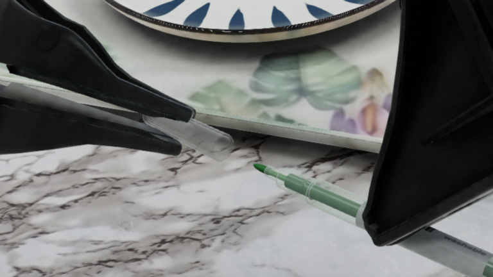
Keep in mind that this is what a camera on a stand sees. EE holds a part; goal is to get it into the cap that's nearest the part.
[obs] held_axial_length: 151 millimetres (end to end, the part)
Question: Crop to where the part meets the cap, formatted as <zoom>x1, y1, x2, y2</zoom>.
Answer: <zoom>180, 70, 320, 210</zoom>
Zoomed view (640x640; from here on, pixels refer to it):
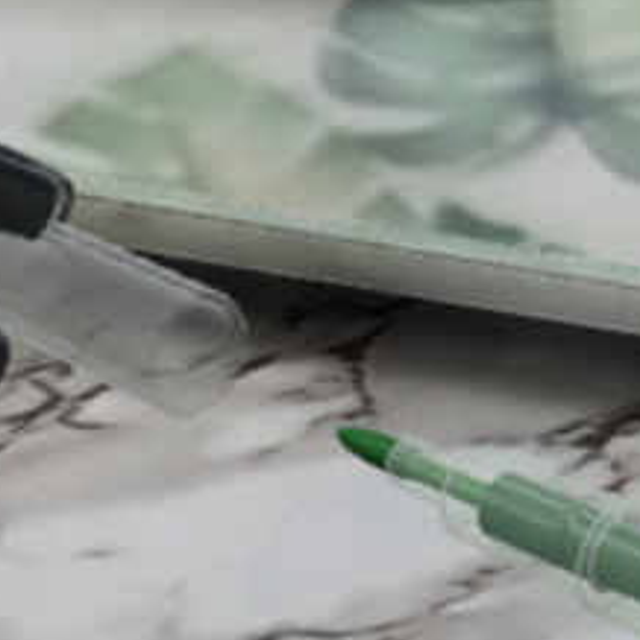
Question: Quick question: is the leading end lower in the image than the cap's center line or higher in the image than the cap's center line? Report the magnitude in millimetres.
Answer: Lower, 0.5 mm
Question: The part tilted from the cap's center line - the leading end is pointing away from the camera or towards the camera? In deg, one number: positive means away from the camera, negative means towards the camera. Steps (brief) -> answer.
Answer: If it were straight, the part would be seen about 48° from end-on
It's seen about 57° from end-on
Its rear end leans 57 - 48 = 9° away from the camera, so its leading end points towards the camera
Answer: -9
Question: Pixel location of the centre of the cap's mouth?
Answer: (197, 356)
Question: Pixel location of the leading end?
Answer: (336, 431)
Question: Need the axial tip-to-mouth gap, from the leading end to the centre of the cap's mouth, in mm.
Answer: 16.7 mm
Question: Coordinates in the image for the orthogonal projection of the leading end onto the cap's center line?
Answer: (341, 426)
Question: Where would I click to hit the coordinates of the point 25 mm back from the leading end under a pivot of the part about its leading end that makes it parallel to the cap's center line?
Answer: (563, 543)
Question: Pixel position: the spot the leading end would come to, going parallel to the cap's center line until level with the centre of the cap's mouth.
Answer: (192, 360)
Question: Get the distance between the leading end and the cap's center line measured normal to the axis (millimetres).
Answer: 0.5 mm
